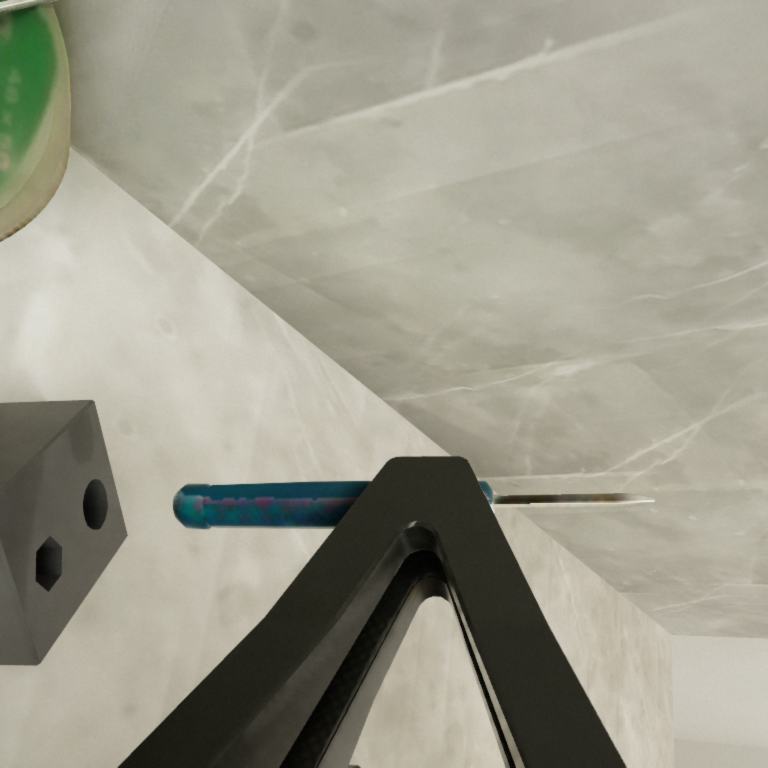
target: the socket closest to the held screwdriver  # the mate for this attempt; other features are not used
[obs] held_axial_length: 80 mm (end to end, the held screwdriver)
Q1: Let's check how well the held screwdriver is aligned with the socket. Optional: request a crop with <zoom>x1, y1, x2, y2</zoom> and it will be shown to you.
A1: <zoom>40, 320, 380, 660</zoom>
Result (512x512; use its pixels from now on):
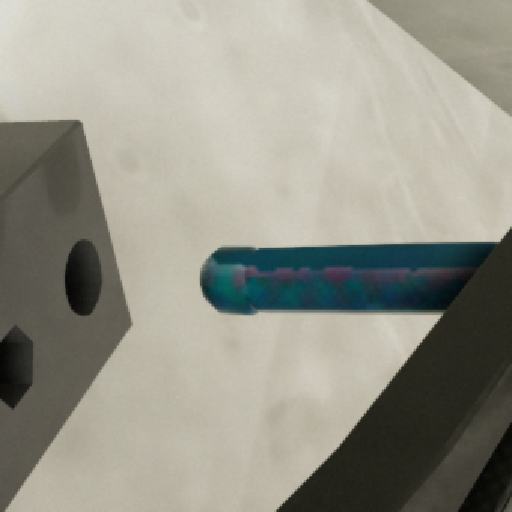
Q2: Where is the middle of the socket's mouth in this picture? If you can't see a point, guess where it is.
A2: [83, 278]
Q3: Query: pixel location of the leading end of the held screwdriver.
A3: [207, 280]
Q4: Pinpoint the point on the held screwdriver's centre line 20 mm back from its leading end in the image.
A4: [370, 277]
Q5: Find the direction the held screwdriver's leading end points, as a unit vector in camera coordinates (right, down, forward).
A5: [-0.98, 0.04, 0.20]
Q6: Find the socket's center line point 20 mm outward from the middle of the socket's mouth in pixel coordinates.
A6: [246, 276]
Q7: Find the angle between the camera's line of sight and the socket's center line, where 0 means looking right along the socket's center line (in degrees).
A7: 63
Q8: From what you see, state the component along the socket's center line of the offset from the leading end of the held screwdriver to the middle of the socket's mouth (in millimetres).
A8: 15.3
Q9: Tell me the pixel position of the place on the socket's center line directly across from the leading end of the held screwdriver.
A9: [207, 276]
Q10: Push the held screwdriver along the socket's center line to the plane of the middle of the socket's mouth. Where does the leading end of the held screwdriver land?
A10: [83, 282]
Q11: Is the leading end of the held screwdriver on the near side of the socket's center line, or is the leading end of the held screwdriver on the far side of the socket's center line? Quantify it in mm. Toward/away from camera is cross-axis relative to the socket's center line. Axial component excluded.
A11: 0.1 mm to the near side
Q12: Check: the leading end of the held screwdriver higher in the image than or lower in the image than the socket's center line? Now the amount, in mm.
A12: 0.4 mm lower
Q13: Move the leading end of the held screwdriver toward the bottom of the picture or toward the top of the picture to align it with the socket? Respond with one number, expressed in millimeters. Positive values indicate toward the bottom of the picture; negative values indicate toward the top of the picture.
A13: -0.4
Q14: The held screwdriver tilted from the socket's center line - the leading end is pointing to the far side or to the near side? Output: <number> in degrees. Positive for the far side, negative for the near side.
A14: 4
